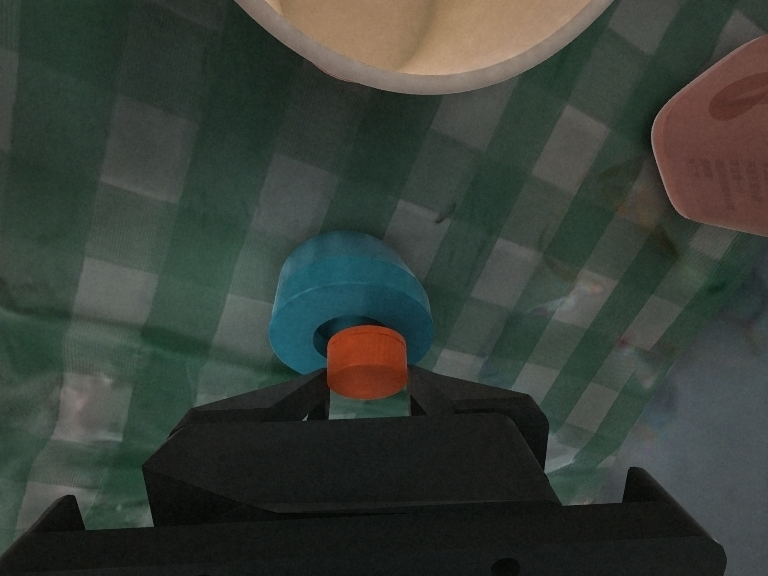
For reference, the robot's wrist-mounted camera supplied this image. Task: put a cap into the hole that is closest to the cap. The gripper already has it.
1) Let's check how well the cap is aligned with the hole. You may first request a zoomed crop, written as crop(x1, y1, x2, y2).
crop(260, 250, 470, 460)
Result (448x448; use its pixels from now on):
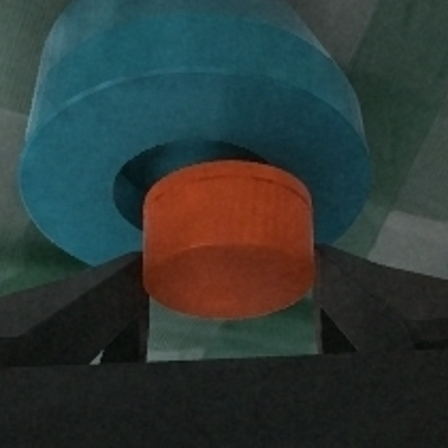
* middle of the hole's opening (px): (197, 195)
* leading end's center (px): (228, 208)
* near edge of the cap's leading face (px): (229, 160)
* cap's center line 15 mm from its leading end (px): (229, 278)
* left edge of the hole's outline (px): (112, 196)
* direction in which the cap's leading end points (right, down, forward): [-0.05, -0.76, 0.64]
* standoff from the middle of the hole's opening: 3.7 mm
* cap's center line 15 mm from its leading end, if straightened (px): (229, 274)
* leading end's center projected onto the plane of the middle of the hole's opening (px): (227, 193)
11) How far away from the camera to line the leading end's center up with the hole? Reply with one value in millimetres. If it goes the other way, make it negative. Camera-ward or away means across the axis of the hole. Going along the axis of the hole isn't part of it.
0.5
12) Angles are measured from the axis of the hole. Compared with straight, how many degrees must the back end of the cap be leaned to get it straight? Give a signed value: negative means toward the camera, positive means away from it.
-5.2°
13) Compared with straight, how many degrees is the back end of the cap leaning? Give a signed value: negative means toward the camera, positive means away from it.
+5.2°
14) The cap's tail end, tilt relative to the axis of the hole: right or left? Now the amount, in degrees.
left, 0.1 degrees
